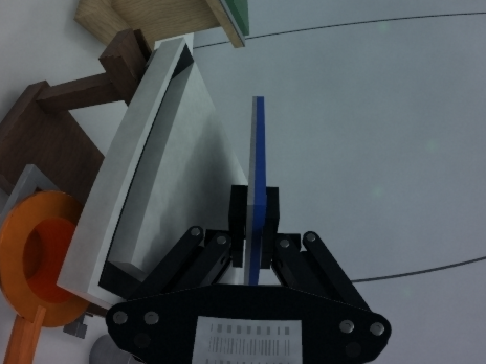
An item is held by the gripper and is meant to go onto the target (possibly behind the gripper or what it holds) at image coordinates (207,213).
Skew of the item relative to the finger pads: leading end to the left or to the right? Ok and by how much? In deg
Left, 90°
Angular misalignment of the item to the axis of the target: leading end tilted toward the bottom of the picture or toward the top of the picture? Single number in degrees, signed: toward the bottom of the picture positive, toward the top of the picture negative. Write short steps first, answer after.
Leading end at [247, 211]
10 mm back along its center line: [264, 212]
If it were straight, that would be at [264, 210]
The difference has a component of 1.5 px toward the bottom of the picture
At about 1.7 px/mm, that's 1.5 / 1.7 = 0.9 mm
Its rear end leans asin(0.9 / 10) = 5° that way, so its leading end points toward the top of the picture
Final answer: -5
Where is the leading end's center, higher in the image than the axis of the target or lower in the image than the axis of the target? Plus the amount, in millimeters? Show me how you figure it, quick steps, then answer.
Leading end at [247, 211], target at [207, 213]
Gap along the axis ≈ 20.2 mm
Pushed straight on, it lands at [215, 212]
Its miss has a component of 0.8 px toward the top of the picture
Scale that way ≈ 1.69 px/mm
Offset = 0.8 / 1.69 = 0.5 mm
Final answer: Higher, 0.5 mm
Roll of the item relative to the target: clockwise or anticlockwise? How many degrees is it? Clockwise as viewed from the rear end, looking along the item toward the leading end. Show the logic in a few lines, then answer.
Across its leading end, its midline runs from [243, 279] to [250, 163]
Matched to the target, that would run from [243, 289] to [250, 149]
So it's rolled about 16° clockwise
Final answer: Clockwise, 16°
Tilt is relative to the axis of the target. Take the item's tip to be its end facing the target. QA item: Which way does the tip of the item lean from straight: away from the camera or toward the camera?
The tip leans 14° toward the camera.
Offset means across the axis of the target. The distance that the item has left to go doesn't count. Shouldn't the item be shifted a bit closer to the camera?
Yes
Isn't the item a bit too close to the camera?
No
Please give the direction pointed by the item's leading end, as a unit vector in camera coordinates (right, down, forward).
[-1.00, -0.04, 0.05]
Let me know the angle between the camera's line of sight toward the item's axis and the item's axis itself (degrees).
90°
